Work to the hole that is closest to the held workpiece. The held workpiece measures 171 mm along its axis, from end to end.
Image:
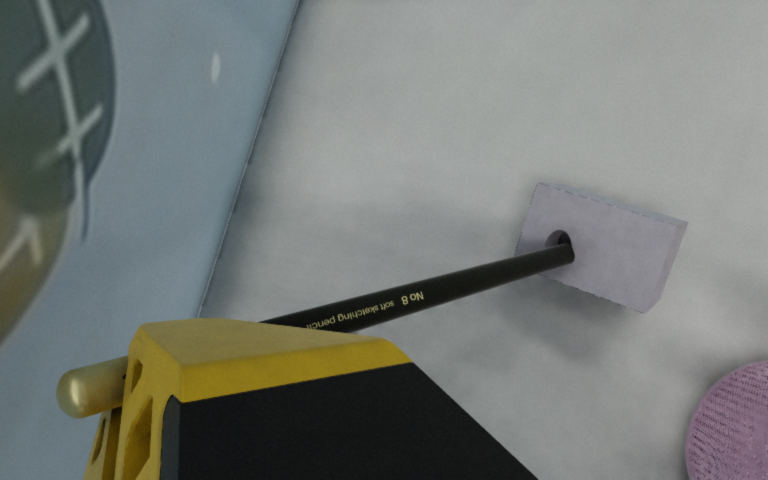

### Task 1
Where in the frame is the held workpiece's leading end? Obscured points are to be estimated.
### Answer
(565, 254)
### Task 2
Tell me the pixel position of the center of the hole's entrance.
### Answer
(558, 243)
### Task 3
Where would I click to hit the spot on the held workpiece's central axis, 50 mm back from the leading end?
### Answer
(490, 275)
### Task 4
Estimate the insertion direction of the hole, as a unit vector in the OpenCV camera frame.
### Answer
[0.50, -0.05, 0.87]
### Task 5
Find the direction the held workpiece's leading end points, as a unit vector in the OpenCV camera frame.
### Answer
[0.64, -0.11, 0.76]
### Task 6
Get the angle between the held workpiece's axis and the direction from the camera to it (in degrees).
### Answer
25°
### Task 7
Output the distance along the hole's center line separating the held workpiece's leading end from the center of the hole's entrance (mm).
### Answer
3 mm
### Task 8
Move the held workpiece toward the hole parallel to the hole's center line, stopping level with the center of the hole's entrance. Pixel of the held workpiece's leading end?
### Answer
(567, 253)
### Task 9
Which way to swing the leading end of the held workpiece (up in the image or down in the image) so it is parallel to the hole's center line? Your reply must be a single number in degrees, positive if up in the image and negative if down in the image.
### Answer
0
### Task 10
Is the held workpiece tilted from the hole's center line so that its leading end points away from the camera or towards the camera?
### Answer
towards
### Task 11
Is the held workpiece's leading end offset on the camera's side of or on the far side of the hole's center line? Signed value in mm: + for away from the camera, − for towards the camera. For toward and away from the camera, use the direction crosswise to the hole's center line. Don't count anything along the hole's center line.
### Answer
-2
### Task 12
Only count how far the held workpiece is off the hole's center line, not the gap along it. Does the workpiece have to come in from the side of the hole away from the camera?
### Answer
No
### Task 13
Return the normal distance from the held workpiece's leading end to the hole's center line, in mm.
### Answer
5 mm
